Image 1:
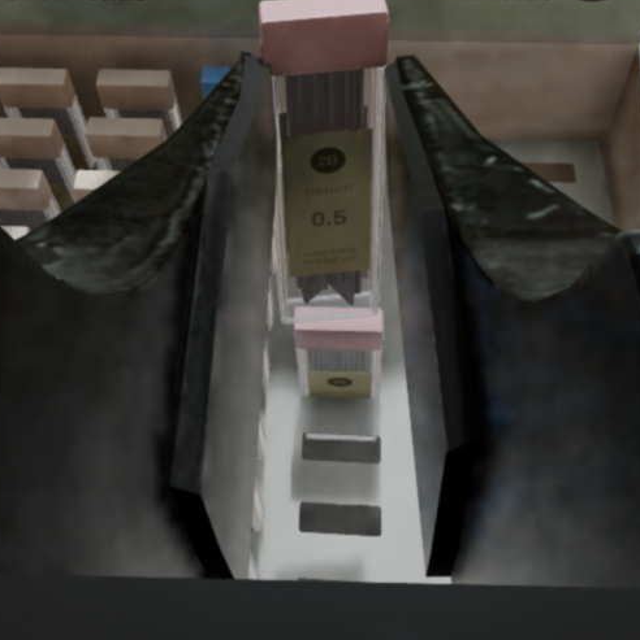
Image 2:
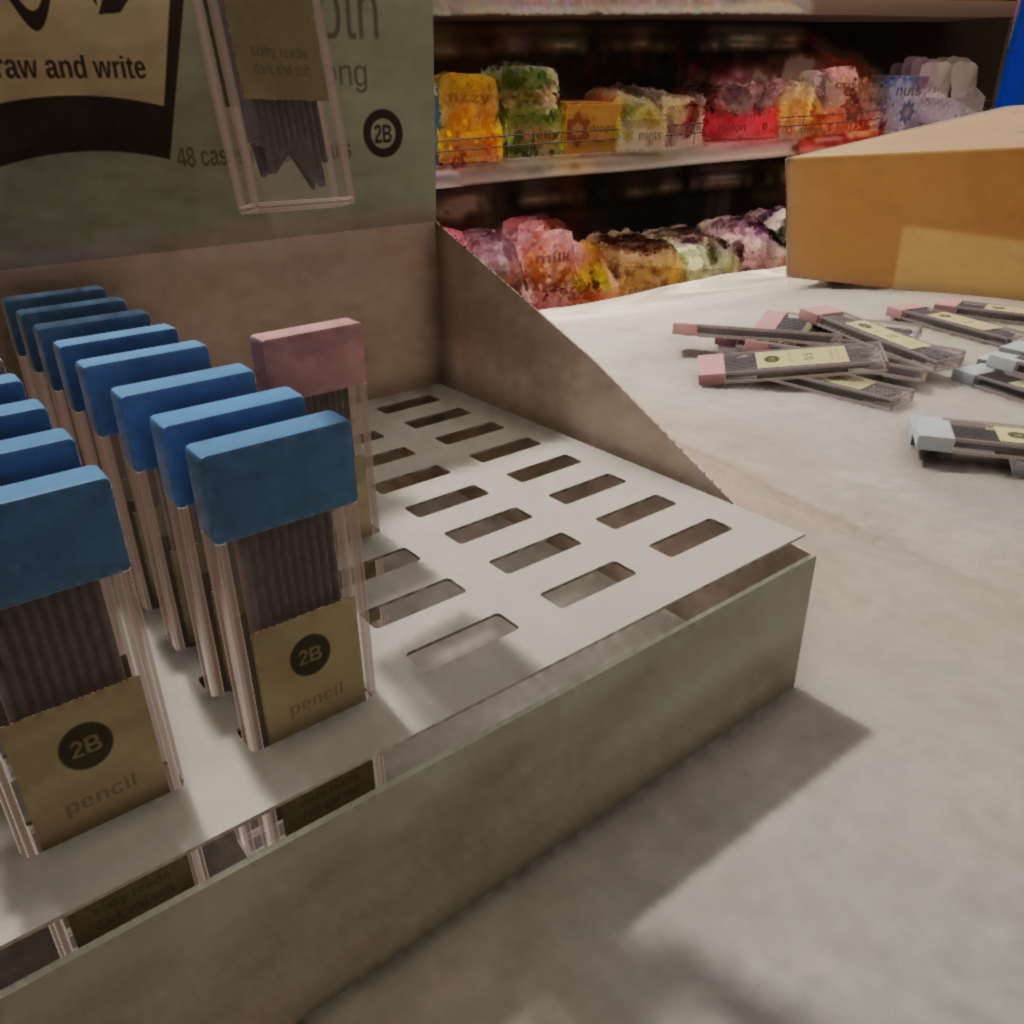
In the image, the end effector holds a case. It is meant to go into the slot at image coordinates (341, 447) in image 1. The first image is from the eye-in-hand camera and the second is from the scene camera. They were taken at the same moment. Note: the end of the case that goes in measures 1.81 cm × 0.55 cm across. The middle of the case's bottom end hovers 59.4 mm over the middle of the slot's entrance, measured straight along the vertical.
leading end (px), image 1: (328, 308)
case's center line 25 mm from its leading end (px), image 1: (327, 222)
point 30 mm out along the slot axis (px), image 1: (340, 403)
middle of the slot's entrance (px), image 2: (370, 568)
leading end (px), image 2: (299, 209)
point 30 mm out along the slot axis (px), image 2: (354, 406)
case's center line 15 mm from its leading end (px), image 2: (277, 99)
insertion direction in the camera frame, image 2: [0.01, 0.89, 0.45]
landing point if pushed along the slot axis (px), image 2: (340, 555)
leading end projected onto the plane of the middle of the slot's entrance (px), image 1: (333, 411)

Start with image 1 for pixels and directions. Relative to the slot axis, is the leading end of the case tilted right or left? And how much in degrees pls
1° left

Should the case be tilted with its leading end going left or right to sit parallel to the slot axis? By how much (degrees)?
1° right

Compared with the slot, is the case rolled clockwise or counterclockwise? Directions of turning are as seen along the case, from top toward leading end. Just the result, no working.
counterclockwise

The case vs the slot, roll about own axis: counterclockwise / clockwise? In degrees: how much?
9° counterclockwise

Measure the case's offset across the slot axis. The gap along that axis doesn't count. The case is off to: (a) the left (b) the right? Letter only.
a

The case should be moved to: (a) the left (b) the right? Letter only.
b

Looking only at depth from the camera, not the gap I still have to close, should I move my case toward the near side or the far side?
Toward the near side.

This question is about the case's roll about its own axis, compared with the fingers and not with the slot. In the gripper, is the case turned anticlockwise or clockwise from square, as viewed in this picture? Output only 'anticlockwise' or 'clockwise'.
anticlockwise

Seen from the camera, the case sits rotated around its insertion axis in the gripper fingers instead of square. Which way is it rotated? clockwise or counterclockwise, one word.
counterclockwise

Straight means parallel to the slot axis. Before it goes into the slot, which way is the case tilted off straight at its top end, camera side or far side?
Far side

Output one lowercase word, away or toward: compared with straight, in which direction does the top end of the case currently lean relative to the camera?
away

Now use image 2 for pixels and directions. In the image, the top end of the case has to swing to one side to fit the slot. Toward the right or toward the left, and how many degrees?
Toward the right, 5°
